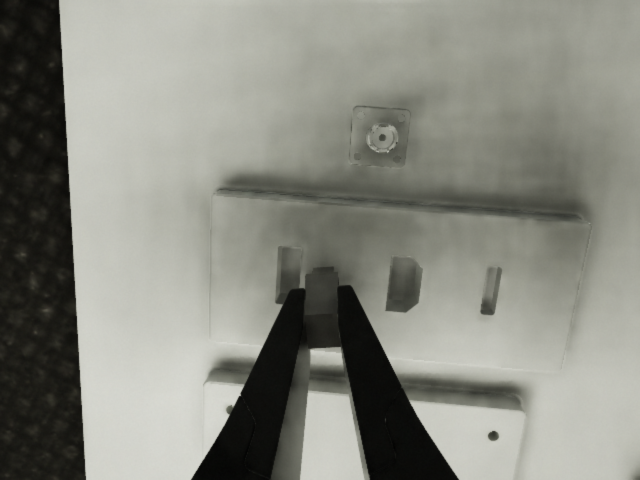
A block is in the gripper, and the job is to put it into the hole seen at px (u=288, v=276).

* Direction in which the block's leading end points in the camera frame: [0.04, -0.26, 0.97]
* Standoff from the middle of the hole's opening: 0.002 m

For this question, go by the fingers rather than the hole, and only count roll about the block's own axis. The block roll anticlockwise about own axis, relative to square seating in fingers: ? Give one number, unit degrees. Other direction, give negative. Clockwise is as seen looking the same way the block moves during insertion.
0
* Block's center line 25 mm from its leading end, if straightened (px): [321, 327]

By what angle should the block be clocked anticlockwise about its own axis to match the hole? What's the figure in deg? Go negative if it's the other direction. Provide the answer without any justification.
-9

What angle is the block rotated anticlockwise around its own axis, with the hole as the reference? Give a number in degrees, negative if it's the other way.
9

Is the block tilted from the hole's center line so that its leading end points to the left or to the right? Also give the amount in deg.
Left, 1°
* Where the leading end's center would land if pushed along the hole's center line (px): [326, 292]
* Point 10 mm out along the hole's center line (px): [284, 286]

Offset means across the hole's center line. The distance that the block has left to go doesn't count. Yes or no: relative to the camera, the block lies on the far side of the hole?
Yes

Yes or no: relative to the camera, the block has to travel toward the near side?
Yes
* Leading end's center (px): [325, 294]

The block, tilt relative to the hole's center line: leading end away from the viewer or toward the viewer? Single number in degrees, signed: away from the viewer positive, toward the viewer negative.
-1
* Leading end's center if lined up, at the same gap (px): [287, 278]
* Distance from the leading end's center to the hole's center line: 0.013 m
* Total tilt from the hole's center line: 2°
